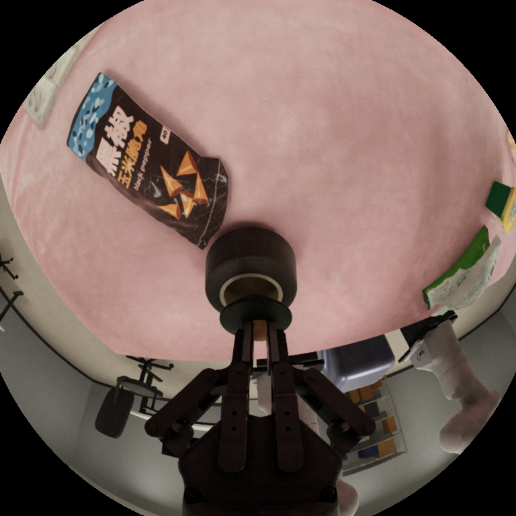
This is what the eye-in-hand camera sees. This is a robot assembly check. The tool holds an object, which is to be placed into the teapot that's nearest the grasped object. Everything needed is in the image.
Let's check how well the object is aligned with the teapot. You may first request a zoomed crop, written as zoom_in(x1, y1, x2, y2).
zoom_in(180, 260, 300, 380)
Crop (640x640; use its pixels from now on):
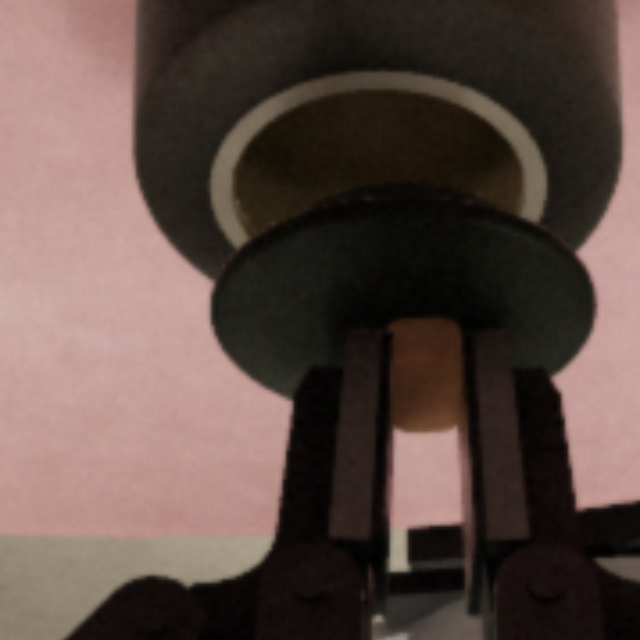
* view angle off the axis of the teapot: 47°

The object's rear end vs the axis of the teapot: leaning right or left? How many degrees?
1° left
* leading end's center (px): (402, 264)
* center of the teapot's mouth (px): (378, 201)
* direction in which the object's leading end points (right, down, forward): [-0.02, -0.62, 0.79]
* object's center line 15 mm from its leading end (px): (403, 341)
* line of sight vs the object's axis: 53°
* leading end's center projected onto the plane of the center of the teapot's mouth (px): (400, 203)
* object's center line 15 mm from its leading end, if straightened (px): (405, 338)

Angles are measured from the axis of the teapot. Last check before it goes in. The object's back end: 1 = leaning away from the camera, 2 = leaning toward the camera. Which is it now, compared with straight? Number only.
1

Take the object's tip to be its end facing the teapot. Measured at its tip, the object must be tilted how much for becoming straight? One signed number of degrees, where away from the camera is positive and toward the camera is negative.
+3°
